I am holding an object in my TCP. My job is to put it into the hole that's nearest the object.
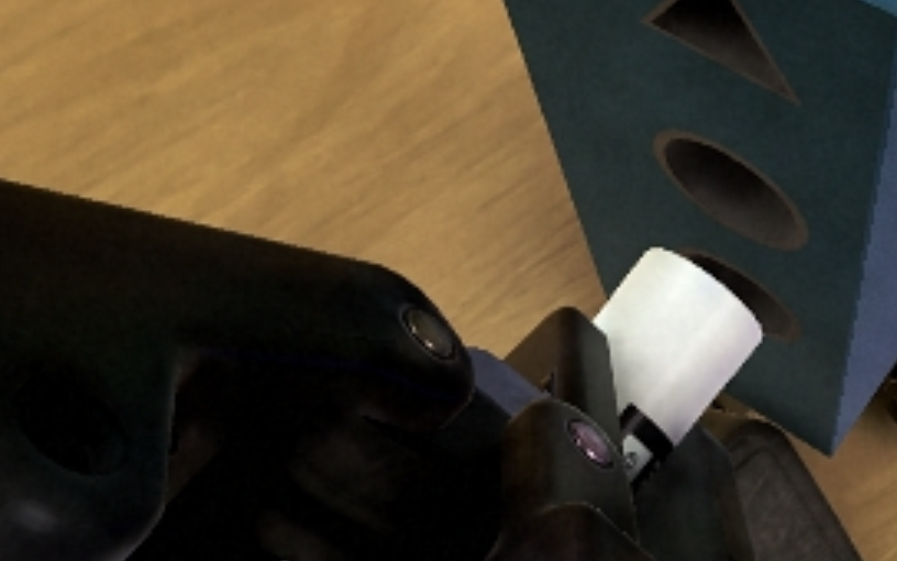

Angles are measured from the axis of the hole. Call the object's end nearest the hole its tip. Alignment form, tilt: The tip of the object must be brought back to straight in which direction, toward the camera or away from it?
The tip must be brought back 2.2° away from the camera.

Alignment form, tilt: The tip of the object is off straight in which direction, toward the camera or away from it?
The tip is off straight by 2.2° toward the camera.

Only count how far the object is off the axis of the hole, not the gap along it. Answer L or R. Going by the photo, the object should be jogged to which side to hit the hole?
L

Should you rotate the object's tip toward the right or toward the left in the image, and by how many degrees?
Toward the left, 3.0°

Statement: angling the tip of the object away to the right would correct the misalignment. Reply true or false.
false

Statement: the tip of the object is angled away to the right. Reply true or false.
true

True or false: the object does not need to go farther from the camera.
True

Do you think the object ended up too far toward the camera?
No
